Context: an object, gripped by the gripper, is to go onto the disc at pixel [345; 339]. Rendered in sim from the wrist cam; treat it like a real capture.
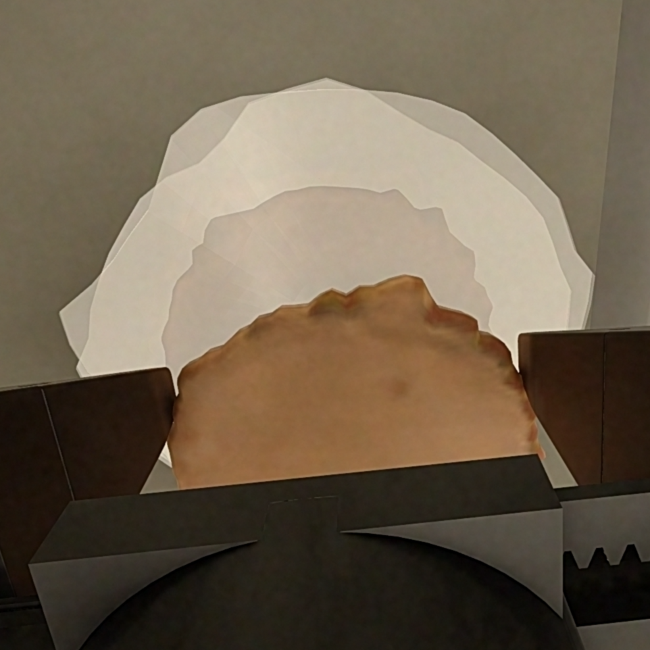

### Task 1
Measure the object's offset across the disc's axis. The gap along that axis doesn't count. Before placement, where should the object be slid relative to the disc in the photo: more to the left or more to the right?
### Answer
It should be slid more to the right.

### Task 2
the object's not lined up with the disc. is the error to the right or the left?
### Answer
to the left

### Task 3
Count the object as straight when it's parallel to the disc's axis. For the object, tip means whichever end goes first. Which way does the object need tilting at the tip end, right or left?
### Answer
Left

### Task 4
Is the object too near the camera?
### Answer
No

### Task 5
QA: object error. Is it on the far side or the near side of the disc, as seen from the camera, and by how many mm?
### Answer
Far side, 16.3 mm

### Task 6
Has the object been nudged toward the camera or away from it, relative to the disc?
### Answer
Away from it
